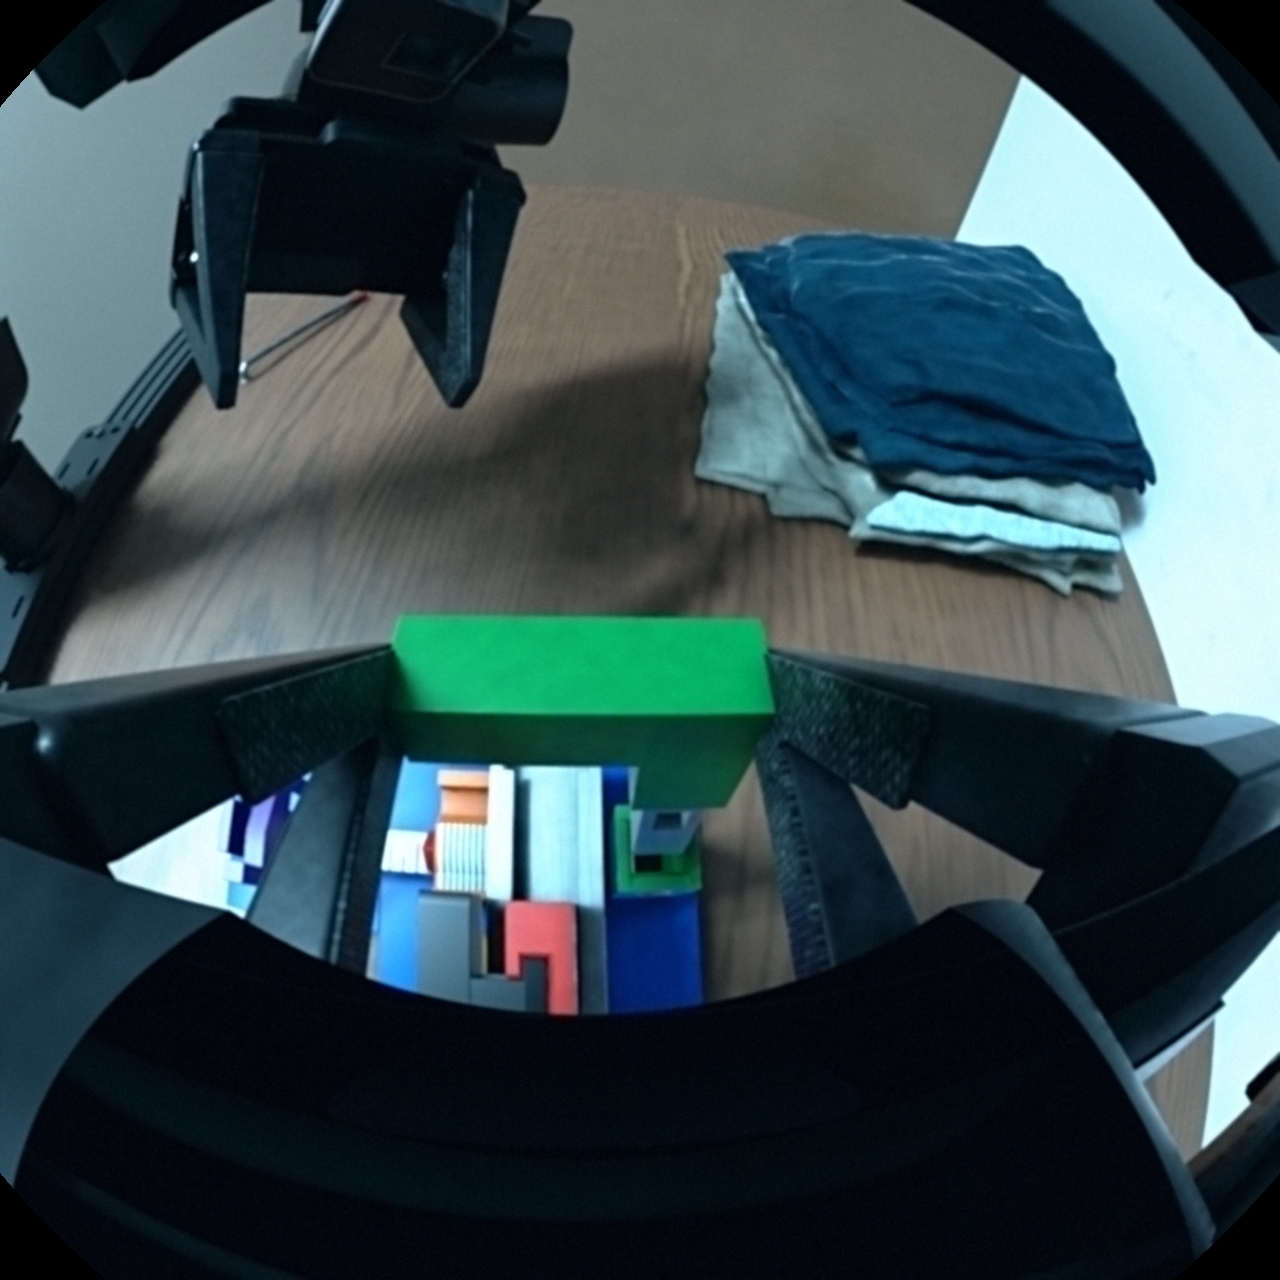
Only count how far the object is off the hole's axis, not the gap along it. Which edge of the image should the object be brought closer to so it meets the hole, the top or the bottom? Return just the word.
bottom
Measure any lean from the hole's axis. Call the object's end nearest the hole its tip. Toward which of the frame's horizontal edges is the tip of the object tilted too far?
Toward the bottom edge
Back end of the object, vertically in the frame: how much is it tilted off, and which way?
10°, up
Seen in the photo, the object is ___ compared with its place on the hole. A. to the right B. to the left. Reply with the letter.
B
